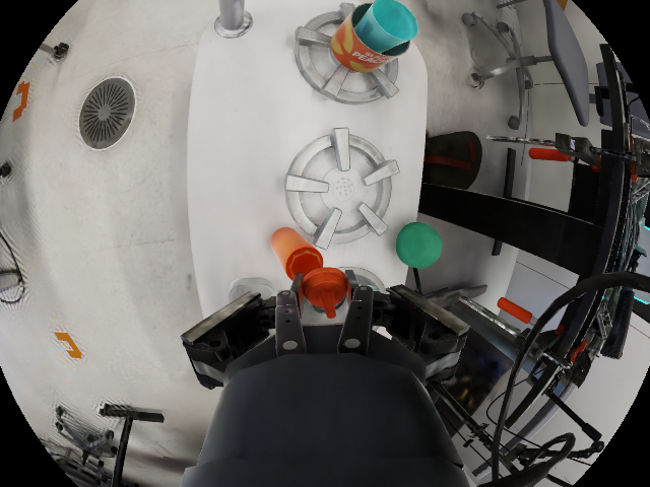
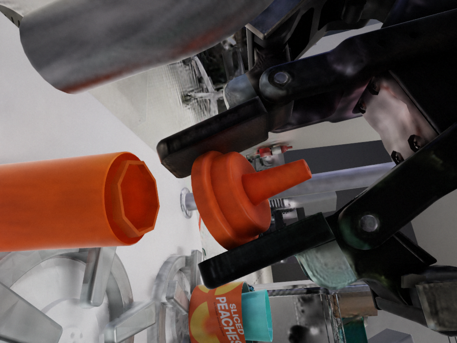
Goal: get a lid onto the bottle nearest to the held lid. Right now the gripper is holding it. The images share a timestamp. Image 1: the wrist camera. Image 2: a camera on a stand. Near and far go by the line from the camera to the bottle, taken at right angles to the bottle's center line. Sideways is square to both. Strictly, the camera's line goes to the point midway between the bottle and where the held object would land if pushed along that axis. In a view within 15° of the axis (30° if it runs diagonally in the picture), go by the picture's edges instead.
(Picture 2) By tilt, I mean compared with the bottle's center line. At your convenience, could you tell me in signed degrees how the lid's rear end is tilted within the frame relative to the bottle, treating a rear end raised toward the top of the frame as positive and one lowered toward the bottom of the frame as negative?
+16.0°
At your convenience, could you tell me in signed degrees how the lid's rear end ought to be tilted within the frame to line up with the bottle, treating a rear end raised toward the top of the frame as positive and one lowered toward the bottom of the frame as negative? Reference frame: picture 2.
-16.0°
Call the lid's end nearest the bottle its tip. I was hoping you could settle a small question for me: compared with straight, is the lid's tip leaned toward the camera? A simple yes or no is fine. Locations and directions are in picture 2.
No
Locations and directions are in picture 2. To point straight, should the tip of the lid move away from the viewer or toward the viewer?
toward
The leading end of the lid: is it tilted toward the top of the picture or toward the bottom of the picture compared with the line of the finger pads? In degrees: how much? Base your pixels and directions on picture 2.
3.9° up
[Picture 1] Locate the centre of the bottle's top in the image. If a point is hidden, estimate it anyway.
(306, 267)
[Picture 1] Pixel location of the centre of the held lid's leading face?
(324, 283)
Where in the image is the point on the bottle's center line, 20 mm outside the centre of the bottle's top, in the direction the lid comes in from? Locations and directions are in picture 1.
(312, 277)
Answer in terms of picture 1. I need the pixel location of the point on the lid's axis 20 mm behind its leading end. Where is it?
(327, 304)
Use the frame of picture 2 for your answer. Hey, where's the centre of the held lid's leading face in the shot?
(221, 202)
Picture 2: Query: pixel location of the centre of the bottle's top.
(141, 197)
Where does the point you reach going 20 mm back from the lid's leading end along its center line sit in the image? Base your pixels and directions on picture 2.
(273, 177)
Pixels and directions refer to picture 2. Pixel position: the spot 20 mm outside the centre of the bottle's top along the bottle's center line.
(192, 189)
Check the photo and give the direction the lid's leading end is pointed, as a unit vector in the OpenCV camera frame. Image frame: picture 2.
[-0.82, 0.43, 0.38]
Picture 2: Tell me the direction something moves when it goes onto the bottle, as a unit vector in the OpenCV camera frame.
[-0.97, 0.16, 0.19]
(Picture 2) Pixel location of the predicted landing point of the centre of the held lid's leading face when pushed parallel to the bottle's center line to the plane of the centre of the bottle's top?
(140, 213)
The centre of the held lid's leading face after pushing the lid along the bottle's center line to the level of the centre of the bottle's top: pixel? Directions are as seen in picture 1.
(313, 267)
